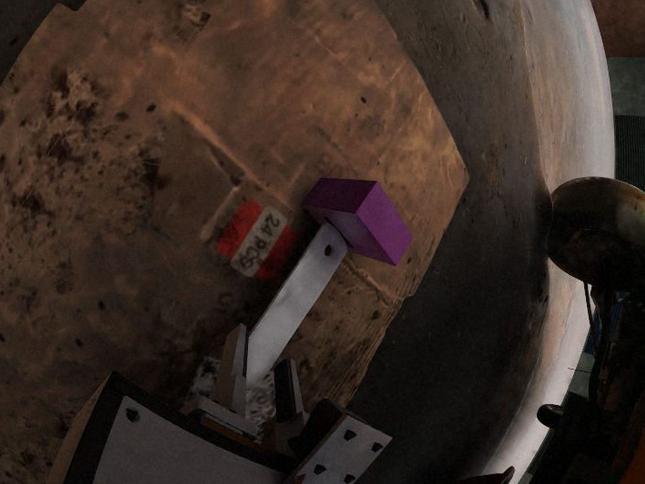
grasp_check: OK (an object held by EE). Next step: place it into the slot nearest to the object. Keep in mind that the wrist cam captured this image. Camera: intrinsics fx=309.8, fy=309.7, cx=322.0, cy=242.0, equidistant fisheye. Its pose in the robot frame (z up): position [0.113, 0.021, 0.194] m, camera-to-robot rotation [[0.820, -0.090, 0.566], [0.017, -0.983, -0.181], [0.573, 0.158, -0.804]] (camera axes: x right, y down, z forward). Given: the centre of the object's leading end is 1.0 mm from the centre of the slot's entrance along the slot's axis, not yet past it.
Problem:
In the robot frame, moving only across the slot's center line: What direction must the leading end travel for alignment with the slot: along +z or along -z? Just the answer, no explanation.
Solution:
-z
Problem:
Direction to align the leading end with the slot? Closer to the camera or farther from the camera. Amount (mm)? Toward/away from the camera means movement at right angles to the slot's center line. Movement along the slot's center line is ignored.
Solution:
Can't tell exactly from this view: probably between 5.0 mm closer and 5.0 mm farther. A closer look or another angle would help.
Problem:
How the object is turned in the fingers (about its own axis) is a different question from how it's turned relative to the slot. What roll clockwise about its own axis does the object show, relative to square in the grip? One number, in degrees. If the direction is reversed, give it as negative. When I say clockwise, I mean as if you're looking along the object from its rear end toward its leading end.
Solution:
+19
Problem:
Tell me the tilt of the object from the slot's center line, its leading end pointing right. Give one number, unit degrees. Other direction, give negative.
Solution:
-1
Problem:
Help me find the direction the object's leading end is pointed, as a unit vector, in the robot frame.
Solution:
[0.69, 0.72, -0.09]
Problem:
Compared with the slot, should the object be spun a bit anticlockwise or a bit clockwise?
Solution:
anticlockwise
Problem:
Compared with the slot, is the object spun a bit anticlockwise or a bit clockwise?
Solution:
clockwise
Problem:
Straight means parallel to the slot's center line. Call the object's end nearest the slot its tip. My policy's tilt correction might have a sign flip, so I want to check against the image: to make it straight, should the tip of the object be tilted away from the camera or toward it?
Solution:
The tip should be tilted toward the camera.
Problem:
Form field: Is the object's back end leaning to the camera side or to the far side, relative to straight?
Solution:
The back end leans 5° to the camera side.
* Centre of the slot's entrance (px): (339, 233)
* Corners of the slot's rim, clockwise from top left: (322, 216), (327, 217), (354, 248), (349, 246)
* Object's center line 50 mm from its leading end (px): (299, 293)
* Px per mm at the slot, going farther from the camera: 0.4
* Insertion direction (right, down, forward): [0.56, -0.79, 0.24]
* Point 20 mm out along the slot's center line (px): (323, 256)
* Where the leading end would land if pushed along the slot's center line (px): (340, 232)
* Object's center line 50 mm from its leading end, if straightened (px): (297, 293)
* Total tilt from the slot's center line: 5 degrees
